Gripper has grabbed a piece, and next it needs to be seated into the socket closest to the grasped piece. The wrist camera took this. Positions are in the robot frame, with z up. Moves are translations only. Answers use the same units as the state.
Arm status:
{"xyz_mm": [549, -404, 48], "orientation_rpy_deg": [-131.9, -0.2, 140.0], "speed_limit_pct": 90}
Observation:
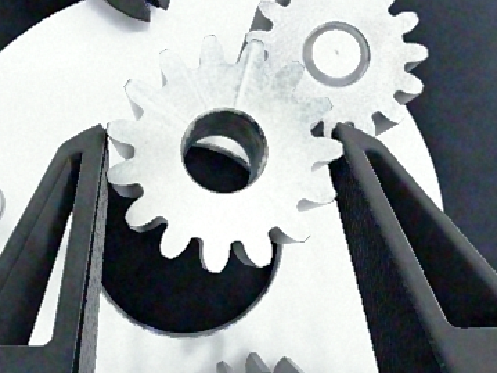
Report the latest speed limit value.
90%

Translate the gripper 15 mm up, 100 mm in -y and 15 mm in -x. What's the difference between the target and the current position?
[-15, -100, 15]
